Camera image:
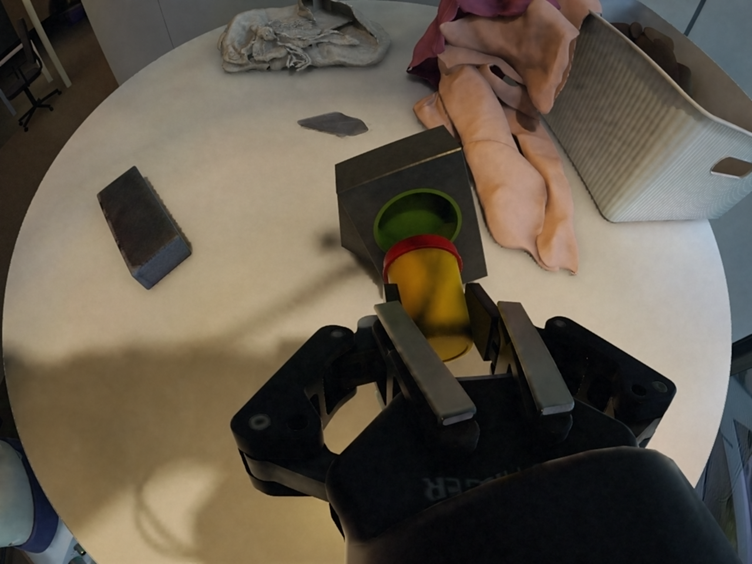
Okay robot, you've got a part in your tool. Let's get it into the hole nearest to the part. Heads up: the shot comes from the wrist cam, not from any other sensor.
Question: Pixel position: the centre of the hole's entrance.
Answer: (418, 227)

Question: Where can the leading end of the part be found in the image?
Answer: (420, 259)

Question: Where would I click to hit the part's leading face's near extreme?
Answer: (412, 235)

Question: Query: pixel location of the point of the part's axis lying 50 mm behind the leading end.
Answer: (435, 338)

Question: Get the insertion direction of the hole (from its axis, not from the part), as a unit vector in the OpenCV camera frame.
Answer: [-0.12, -0.72, 0.69]

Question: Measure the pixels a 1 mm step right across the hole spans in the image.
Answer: 1.8

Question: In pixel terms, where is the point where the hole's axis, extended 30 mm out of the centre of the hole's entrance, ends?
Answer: (431, 264)

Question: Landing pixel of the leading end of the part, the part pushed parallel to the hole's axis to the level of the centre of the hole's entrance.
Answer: (417, 249)

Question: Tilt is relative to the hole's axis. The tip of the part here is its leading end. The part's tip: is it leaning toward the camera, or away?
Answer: toward

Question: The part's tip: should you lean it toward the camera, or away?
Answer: away

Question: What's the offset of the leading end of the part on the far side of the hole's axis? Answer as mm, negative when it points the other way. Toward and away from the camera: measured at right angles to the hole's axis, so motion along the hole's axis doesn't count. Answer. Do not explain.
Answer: 16

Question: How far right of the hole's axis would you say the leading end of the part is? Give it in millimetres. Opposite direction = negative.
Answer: -4

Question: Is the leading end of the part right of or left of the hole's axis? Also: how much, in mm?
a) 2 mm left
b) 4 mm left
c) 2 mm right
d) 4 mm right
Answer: b

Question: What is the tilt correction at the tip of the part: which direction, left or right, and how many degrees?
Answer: Left, 5°

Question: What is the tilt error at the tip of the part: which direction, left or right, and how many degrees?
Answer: Right, 5°
